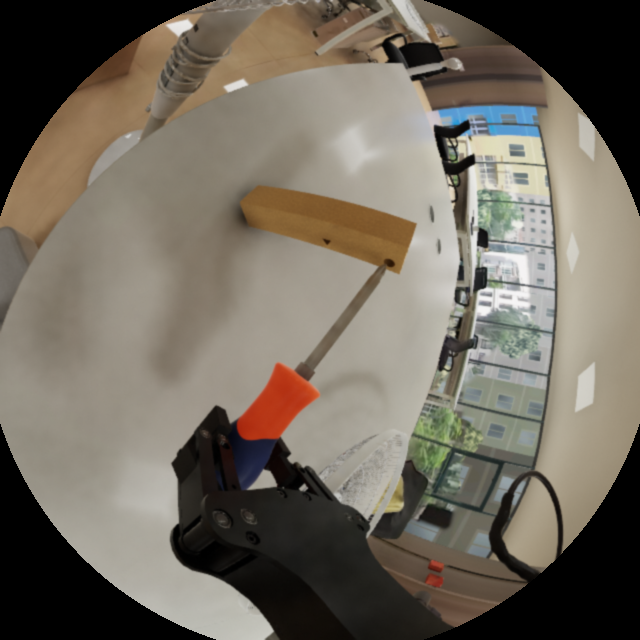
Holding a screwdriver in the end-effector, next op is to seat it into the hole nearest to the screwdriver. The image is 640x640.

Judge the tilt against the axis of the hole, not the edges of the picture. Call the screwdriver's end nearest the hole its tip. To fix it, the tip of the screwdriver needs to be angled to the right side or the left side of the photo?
It needs to be angled to the left side.
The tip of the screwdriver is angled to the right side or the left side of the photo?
It is angled to the right side.
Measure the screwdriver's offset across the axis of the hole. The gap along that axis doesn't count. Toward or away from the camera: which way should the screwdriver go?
Away from the camera
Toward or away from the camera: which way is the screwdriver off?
Toward the camera
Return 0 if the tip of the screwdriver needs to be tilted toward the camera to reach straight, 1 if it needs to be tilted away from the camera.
1
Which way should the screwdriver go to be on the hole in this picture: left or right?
right
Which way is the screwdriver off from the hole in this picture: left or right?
left
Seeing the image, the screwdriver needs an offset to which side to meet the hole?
The right
